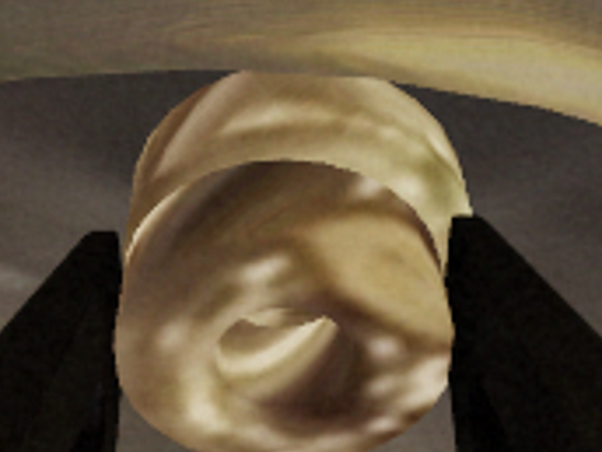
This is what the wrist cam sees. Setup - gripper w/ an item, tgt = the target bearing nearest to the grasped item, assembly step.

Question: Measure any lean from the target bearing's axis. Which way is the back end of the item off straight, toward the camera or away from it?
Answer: Away from the camera, by 2°.

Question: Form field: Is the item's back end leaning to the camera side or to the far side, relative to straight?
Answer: The back end leans 2° to the far side.

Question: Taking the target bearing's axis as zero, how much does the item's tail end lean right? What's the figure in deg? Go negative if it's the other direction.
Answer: -1

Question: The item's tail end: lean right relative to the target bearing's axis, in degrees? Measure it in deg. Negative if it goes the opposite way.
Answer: -1

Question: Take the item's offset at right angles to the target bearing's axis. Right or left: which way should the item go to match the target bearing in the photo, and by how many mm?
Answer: Right, 2 mm
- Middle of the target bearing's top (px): (300, 260)
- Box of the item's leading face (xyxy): [124, 159, 440, 388]
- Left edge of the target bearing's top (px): (122, 267)
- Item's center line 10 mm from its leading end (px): (284, 358)
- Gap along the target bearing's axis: 6 mm
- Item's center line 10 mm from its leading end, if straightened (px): (285, 355)
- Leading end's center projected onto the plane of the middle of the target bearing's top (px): (281, 245)
